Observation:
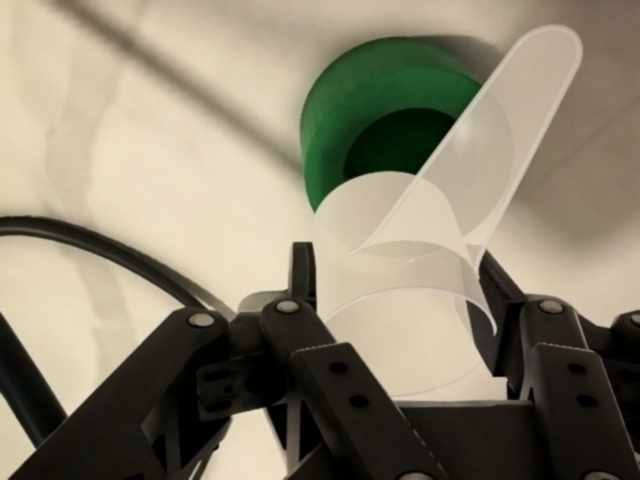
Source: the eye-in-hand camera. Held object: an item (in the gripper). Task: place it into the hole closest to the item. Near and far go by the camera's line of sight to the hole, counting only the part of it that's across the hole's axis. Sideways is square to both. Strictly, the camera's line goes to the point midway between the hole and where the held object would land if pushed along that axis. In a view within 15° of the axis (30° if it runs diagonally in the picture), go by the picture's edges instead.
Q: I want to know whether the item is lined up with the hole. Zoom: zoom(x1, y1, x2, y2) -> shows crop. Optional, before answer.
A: zoom(140, 0, 530, 390)
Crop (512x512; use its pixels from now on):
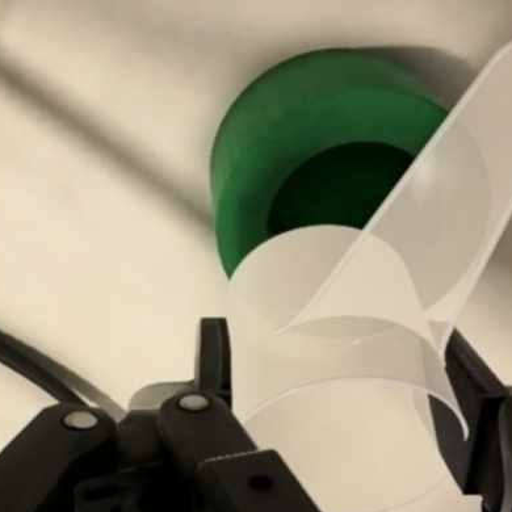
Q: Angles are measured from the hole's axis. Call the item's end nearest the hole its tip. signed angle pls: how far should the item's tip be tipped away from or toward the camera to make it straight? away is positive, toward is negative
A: +9°
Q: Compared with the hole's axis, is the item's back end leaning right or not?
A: No
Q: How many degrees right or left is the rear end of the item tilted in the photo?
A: 6° left.
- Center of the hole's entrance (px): [354, 226]
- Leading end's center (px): [316, 292]
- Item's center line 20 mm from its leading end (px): [326, 353]
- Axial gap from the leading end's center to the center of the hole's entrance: 23 mm
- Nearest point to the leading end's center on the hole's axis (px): [374, 270]
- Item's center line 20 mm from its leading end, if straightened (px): [331, 340]
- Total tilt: 11 degrees
